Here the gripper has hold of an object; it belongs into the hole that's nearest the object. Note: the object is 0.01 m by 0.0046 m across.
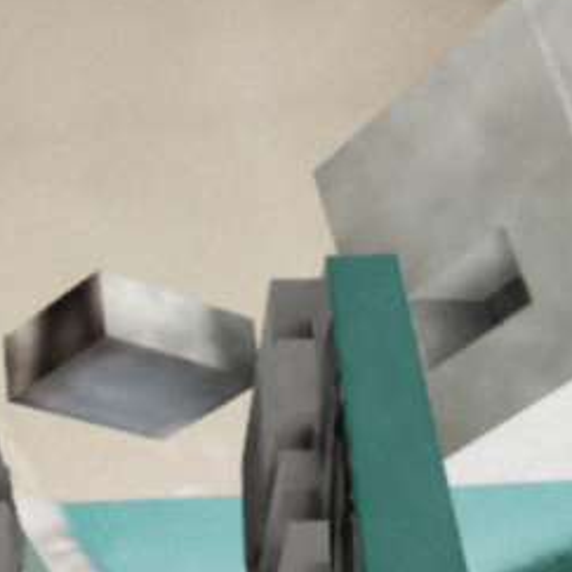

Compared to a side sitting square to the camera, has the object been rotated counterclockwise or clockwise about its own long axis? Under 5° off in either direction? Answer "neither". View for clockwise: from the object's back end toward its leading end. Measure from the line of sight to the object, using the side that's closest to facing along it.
Counterclockwise

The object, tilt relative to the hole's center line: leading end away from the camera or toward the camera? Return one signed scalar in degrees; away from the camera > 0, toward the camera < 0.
+6

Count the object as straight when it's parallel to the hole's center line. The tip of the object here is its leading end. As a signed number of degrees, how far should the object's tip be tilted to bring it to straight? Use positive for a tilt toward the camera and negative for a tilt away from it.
+6°

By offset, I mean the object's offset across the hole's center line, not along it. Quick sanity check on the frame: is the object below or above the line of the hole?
Below

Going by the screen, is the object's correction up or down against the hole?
The correction is up on the screen.

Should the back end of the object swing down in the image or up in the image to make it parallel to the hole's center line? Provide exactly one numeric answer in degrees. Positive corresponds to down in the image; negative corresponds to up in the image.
+13

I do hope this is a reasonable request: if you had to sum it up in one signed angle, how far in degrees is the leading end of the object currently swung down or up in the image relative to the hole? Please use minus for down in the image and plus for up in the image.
-13°

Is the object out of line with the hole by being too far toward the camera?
No

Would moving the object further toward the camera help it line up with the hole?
Yes

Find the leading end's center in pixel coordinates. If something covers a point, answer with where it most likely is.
(207, 381)

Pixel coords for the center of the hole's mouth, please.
(466, 299)

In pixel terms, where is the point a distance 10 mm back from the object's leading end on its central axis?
(90, 347)

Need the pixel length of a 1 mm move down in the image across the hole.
14.1

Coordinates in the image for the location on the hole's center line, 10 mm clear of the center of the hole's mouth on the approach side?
(357, 296)

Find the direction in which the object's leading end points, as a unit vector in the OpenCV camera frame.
[0.74, 0.29, 0.60]

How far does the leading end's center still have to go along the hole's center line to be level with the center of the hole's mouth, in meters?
0.0189 m

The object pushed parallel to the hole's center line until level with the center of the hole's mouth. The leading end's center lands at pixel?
(419, 380)
